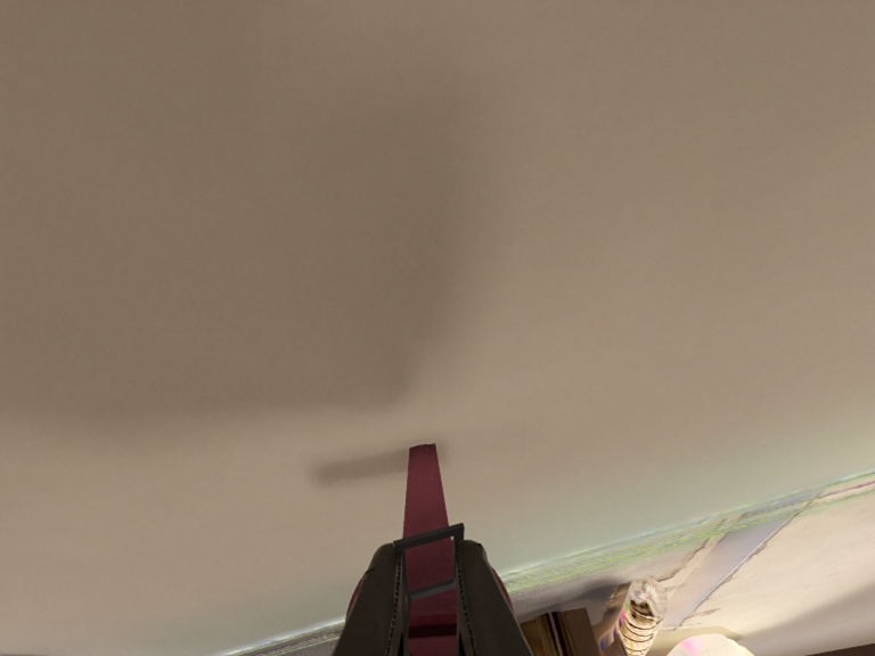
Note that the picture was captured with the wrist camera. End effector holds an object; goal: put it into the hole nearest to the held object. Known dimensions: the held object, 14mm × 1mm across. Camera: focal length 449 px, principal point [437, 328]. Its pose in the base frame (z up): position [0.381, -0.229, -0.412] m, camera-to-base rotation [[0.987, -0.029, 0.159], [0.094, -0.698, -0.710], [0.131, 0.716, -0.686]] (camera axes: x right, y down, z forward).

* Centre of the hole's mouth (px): [430, 626]
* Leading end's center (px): [430, 593]
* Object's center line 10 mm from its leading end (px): [430, 563]
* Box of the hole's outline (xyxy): [394, 612, 467, 639]
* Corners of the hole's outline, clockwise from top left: [394, 617], [465, 612], [467, 634], [394, 639]
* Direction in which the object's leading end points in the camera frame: [0.01, 0.88, 0.47]
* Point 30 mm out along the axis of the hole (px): [430, 593]

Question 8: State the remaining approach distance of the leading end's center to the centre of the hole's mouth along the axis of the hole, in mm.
Hard to tell when looking along the axis: roughly 17 to 32 mm. A look from the side would help.
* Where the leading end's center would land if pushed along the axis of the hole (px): [431, 617]
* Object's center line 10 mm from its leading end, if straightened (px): [430, 579]

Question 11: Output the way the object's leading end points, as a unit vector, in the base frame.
[0.06, -0.95, 0.31]

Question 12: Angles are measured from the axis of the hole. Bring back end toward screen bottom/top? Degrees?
Toward screen bottom, 18.0°

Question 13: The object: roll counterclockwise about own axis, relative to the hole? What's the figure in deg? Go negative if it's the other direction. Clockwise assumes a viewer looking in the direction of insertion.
+13.2

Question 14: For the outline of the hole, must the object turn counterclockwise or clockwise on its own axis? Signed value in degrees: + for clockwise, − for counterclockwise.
+13.2

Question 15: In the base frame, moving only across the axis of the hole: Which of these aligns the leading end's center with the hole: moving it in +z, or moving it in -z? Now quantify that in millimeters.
1.9 mm +z

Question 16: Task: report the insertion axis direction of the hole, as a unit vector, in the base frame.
[0.09, -1.00, 0.00]

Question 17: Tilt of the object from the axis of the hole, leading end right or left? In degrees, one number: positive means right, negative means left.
+1.0

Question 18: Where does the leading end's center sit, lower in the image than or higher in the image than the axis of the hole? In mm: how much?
1.9 mm higher

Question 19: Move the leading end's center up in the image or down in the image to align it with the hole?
Down

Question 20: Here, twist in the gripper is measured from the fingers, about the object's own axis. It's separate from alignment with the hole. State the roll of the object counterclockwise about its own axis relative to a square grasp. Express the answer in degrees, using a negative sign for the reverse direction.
+14.6
